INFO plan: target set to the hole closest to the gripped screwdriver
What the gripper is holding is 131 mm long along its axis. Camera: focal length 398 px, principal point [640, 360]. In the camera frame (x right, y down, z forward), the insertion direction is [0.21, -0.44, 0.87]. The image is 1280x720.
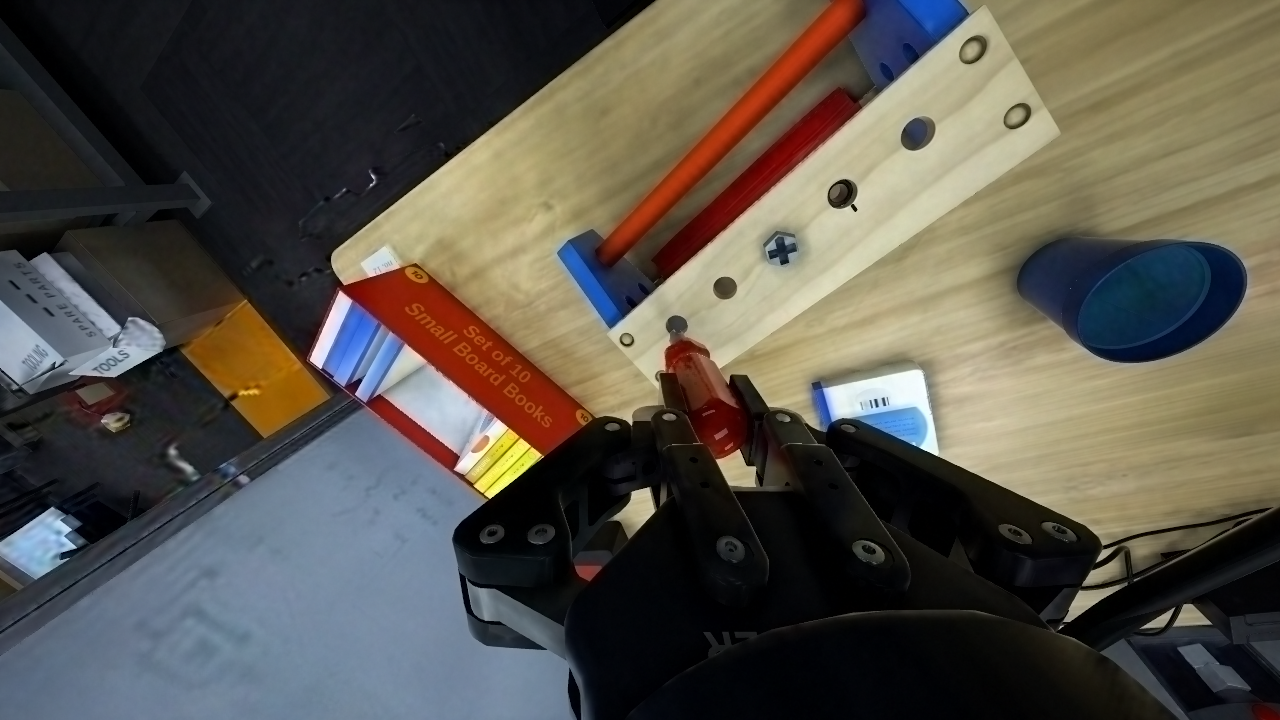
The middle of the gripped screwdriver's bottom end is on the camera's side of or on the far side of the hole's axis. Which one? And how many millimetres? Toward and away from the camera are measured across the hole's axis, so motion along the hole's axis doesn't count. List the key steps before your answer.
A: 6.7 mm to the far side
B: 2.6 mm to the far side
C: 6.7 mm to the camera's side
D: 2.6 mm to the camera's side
Leading end at [674, 332], hole at [676, 325]
Gap along the axis ≈ 5.7 mm
Pushed straight in, it lands at [675, 329]
Its miss has a component of 3.5 px away from the camera
Scale that way ≈ 1.37 px/mm
Offset = 3.5 / 1.37 = 2.6 mm
=> B
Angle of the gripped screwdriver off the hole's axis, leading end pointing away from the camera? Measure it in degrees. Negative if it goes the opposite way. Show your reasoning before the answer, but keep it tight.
Leading end at [674, 332]
50 mm back along its center line: [685, 357]
If it were straight, that would be at [662, 366]
The difference has a component of 14.3 px towards the camera
At about 1.61 px/mm, that's 14.3 / 1.61 = 8.9 mm
Its back end leans asin(8.9 / 50) = 10° that way, so its leading end points away from the camera
=> 10
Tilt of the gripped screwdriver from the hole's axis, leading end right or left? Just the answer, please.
Left
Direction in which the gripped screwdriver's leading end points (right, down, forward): [-0.03, -0.34, 0.94]
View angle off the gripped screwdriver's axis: 17°
